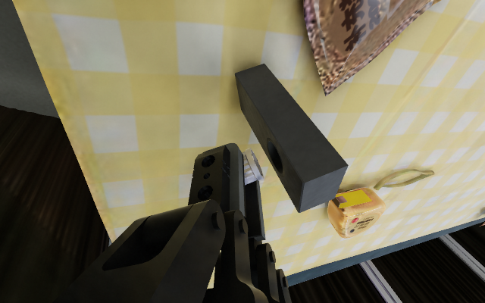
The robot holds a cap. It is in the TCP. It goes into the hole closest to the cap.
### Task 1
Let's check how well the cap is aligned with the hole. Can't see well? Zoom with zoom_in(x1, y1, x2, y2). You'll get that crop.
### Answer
zoom_in(210, 100, 310, 200)
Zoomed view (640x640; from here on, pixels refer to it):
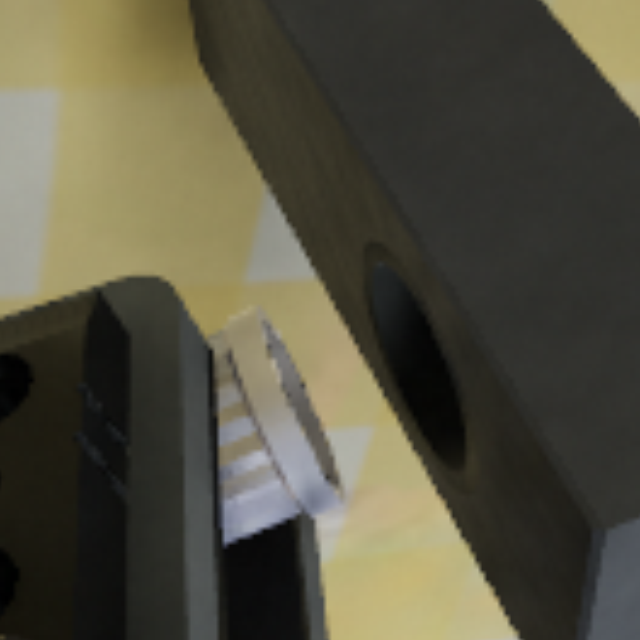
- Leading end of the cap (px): (301, 403)
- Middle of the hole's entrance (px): (417, 367)
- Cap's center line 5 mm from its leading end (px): (244, 429)
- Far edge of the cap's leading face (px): (310, 399)
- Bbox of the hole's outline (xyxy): [371, 262, 467, 471]
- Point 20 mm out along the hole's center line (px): (186, 456)
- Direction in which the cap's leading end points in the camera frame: [0.90, -0.41, -0.14]
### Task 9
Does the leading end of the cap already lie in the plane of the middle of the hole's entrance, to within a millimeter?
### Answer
No
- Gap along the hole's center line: 10.1 mm
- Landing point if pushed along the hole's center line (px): (419, 359)
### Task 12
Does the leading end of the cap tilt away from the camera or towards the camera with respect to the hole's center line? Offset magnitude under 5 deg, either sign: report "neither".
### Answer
Towards
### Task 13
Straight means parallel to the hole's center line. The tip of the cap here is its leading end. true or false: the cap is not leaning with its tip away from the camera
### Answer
true
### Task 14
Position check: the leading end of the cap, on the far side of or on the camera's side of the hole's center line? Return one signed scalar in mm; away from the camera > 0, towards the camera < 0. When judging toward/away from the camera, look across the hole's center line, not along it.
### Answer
-1.8
